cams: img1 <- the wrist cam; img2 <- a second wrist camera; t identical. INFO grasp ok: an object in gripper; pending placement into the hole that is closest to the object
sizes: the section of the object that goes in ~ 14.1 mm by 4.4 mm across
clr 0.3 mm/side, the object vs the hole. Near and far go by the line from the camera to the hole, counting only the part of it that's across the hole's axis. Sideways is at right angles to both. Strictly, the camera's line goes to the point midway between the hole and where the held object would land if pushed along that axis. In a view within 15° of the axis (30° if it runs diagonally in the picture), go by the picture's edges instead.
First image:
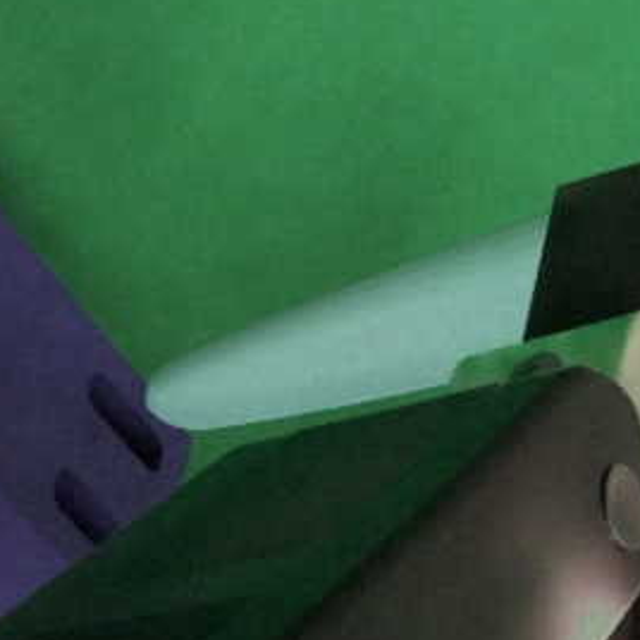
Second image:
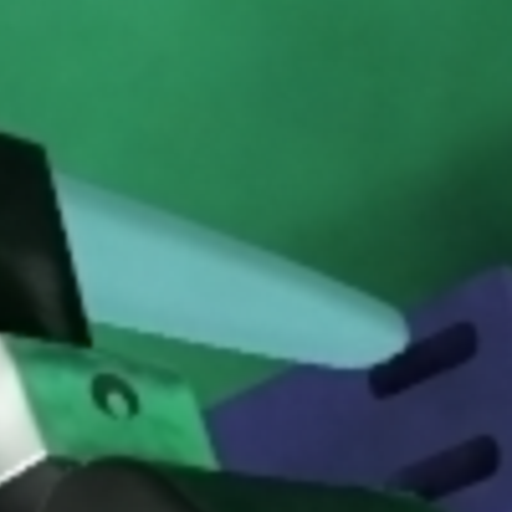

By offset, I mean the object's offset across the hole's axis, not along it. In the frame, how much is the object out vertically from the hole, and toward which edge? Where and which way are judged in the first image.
1 mm, toward the top edge
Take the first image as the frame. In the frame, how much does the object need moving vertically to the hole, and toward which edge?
1 mm, toward the bottom edge
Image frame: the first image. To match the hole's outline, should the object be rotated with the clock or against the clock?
with
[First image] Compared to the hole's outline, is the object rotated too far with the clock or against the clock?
against
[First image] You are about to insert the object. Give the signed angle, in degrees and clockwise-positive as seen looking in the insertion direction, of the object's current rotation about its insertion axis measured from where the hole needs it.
-3°
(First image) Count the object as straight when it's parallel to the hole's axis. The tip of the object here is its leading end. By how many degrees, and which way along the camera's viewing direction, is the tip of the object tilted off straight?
9° away from the camera
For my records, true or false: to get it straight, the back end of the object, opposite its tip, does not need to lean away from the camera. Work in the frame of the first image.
False
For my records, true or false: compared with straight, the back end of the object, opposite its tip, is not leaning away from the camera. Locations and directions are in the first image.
True
